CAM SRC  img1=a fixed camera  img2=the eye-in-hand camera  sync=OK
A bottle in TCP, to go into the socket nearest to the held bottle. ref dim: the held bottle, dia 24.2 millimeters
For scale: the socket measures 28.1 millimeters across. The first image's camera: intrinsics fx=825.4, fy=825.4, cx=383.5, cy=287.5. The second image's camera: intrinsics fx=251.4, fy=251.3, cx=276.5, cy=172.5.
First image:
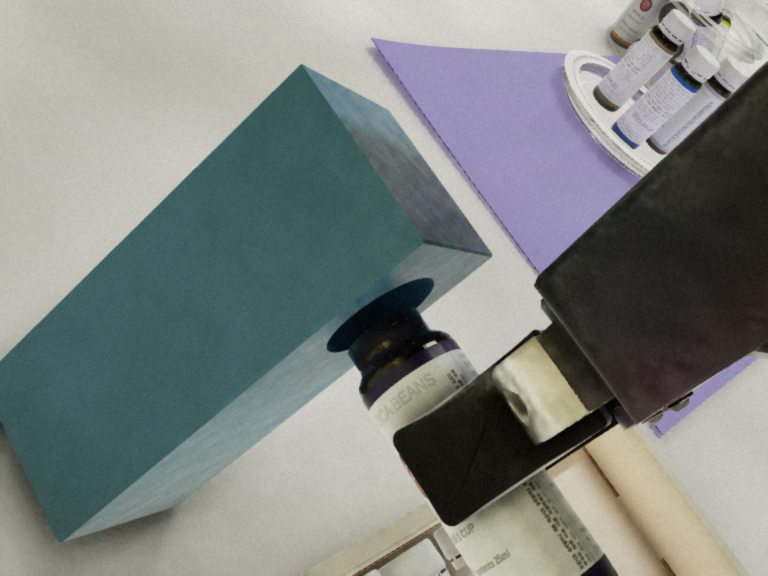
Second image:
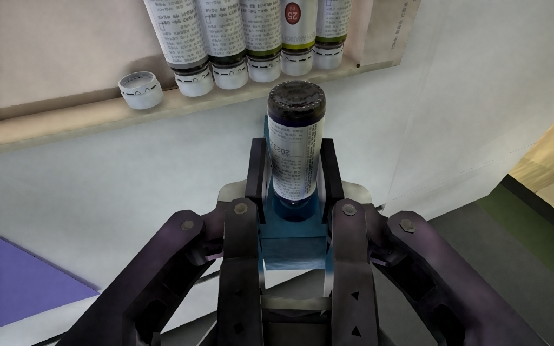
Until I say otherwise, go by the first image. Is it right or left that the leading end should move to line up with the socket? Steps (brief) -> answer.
Leading end at (382, 332), socket at (381, 316)
Gap along the axis ≈ 3.0 mm
Pushed straight in, it lands at (375, 321)
Its miss has a component of 7.5 px left
Scale that way ≈ 4.5 px/mm
Offset = 7.5 / 4.5 = 1.7 mm
Final answer: Right

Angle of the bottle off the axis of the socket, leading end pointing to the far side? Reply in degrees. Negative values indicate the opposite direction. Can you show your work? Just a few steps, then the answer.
If it were straight, the bottle would be seen about 76° from end-on
It's seen about 75° from end-on
Its back end leans 76 - 75 = 1° to the near side, so its leading end points to the far side
Final answer: 1

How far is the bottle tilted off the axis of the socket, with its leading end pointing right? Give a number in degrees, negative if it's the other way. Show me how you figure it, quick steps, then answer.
Leading end at (382, 332)
50 mm back along its center line: (515, 528)
If it were straight, that would be at (511, 530)
The difference has a component of 3.7 px right
At about 4.89 px/mm, that's 3.7 / 4.89 = 0.8 mm
Its back end leans asin(0.8 / 50) = 1° that way, so its leading end points left
Final answer: -1
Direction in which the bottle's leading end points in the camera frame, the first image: [-0.54, -0.79, 0.29]
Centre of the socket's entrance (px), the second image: (294, 201)
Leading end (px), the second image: (294, 196)
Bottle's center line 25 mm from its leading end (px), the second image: (294, 169)
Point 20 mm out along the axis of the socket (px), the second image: (295, 180)
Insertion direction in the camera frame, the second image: [0.05, 0.66, 0.75]
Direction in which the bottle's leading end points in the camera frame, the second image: [0.04, 0.65, 0.76]
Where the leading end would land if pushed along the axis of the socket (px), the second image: (294, 199)
